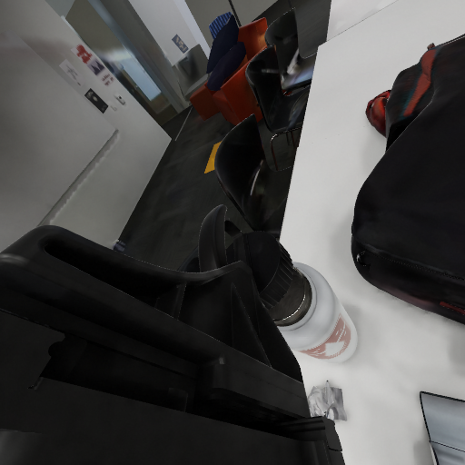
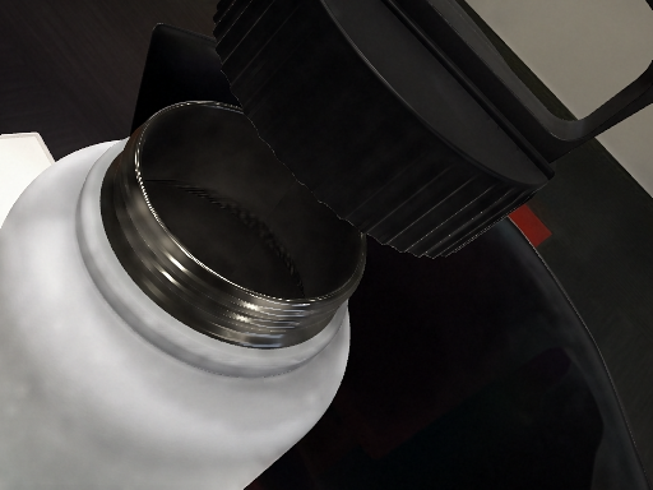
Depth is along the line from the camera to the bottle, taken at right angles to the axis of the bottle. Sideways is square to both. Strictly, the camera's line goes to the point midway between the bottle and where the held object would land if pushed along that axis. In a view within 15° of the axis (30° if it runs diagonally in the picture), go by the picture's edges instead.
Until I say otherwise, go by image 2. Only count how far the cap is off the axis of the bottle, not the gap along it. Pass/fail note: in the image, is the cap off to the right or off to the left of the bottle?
Off to the right

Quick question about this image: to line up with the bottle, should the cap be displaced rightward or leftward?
It should be displaced leftward.

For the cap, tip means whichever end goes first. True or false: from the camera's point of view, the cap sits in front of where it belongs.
False

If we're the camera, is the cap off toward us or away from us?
away from us

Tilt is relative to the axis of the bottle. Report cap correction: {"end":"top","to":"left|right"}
{"end":"top","to":"left"}

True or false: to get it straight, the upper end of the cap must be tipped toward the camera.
True
